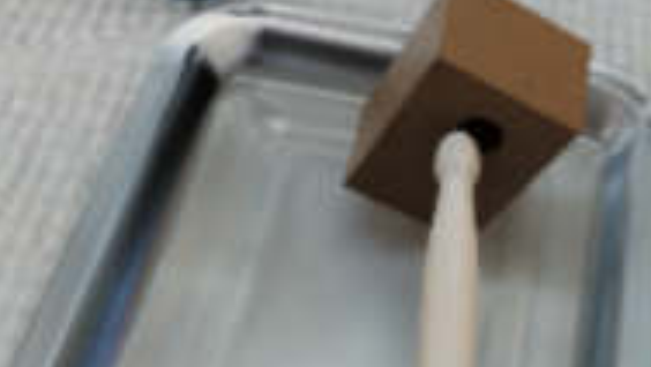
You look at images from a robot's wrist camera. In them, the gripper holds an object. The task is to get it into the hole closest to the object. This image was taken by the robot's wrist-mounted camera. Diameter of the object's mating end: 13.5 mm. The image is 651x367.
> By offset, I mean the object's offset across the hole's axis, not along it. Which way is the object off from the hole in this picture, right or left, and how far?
Left, 6.2 mm

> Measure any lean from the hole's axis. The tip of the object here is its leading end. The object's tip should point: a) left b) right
b

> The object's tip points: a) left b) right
a

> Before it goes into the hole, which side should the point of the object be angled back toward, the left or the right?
It should be angled back toward the right.
